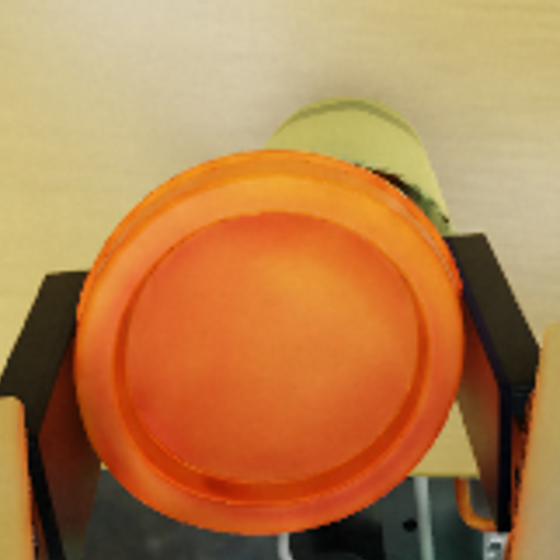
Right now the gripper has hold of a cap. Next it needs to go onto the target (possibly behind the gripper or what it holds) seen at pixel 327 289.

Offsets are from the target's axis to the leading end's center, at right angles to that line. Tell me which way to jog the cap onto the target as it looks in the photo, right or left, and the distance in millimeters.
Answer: Right, 7.8 millimeters
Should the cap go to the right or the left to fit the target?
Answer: It should go to the right.
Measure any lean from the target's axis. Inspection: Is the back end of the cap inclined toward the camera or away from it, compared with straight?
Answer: The back end is inclined 6.2° toward the camera.
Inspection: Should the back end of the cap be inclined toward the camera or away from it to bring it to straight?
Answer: The back end should be inclined 6.2° away from the camera.
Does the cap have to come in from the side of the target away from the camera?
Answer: No
